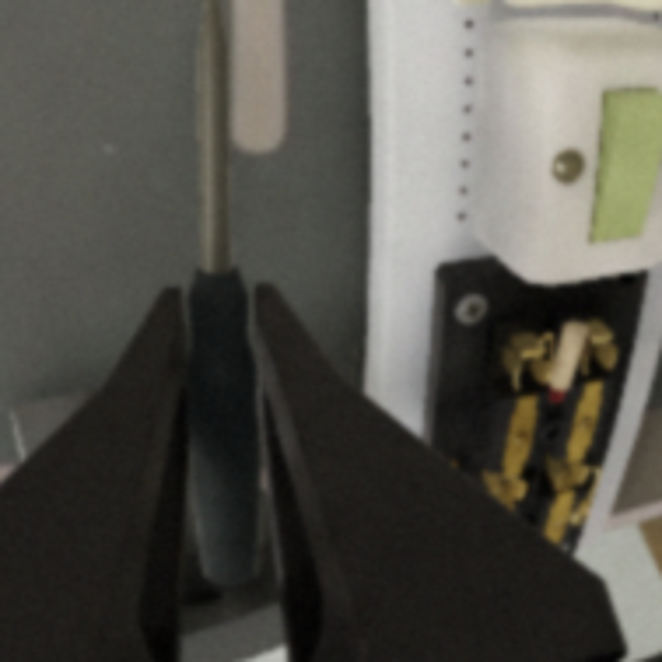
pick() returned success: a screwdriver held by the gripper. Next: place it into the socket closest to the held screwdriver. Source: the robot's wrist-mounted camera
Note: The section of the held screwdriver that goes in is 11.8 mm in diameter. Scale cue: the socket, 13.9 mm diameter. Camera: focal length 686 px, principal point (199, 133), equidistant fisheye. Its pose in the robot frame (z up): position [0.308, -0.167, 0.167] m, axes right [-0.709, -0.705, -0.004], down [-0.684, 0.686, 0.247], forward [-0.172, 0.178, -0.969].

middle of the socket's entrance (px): (195, 579)
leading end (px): (231, 575)
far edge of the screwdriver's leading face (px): (229, 559)
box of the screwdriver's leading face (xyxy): [206, 559, 256, 591]
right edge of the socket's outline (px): (231, 576)
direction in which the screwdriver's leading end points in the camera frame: [0.05, 0.99, 0.10]
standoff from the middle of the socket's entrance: 0.8 mm
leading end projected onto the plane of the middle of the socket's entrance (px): (231, 577)
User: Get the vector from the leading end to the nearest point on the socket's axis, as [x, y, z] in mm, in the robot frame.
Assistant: [4.7, 5.1, 0.0]
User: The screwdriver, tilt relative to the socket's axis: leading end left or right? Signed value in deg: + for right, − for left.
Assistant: -0.3
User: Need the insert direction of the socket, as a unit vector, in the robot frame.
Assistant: [-0.74, 0.67, 0.00]
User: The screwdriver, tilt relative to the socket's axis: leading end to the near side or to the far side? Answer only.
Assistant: near side
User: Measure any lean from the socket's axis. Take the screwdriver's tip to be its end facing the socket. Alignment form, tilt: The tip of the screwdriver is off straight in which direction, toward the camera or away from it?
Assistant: The tip is off straight by 8.7° toward the camera.
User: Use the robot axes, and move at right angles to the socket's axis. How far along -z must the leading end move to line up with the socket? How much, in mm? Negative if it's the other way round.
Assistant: 0.0
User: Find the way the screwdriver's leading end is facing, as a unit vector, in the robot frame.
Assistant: [-0.73, 0.67, 0.15]
